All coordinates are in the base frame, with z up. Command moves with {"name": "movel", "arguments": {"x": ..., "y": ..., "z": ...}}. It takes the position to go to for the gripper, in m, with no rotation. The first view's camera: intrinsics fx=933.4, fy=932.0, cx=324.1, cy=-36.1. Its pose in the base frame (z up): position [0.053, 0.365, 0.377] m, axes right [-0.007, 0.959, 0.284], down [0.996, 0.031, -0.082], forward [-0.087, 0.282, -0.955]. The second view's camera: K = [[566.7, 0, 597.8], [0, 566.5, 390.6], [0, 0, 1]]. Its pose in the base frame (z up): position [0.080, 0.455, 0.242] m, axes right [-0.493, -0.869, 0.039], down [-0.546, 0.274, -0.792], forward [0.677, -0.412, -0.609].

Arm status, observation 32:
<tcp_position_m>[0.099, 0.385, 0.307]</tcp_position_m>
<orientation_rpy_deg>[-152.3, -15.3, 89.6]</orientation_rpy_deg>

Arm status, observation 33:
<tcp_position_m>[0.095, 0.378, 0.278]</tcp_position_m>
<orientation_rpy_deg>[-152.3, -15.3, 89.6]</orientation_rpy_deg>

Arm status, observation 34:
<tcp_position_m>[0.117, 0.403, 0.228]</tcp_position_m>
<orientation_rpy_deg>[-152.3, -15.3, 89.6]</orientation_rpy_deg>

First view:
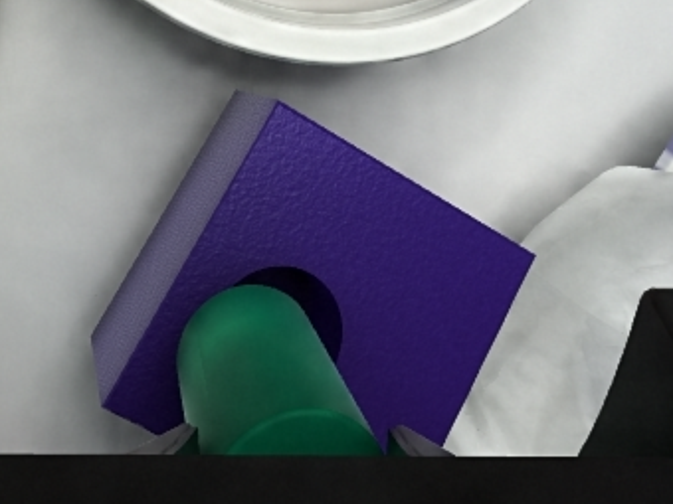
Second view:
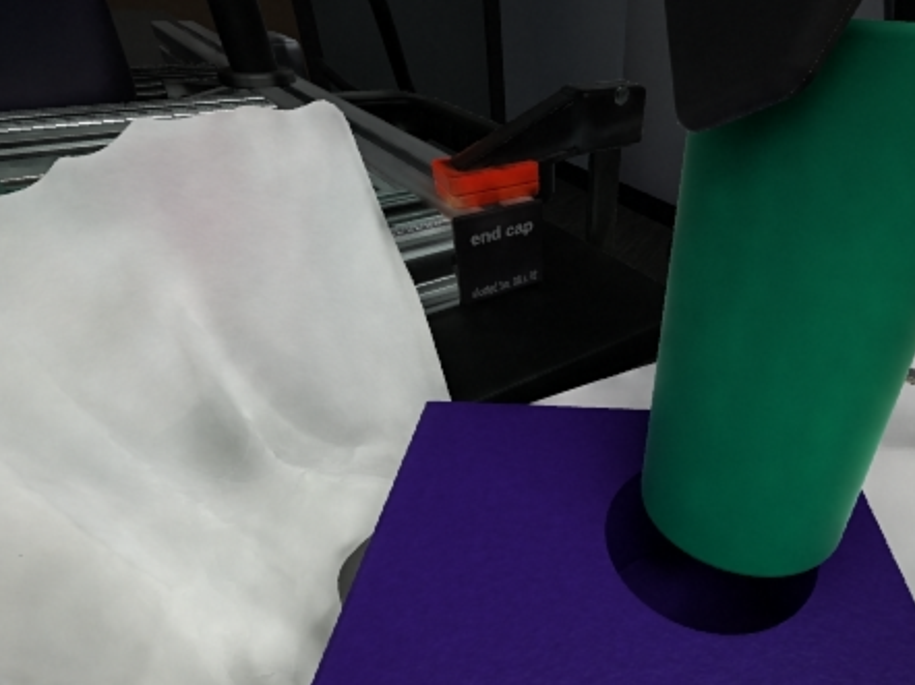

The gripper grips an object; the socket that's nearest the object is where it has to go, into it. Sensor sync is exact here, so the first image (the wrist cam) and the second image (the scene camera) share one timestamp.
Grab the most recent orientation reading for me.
[-152.3, -15.3, 89.6]

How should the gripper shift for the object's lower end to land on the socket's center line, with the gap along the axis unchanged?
{"name": "movel", "arguments": {"x": 0.115, "y": 0.410, "z": 0.228}}

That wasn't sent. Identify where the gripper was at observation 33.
[0.095, 0.378, 0.278]
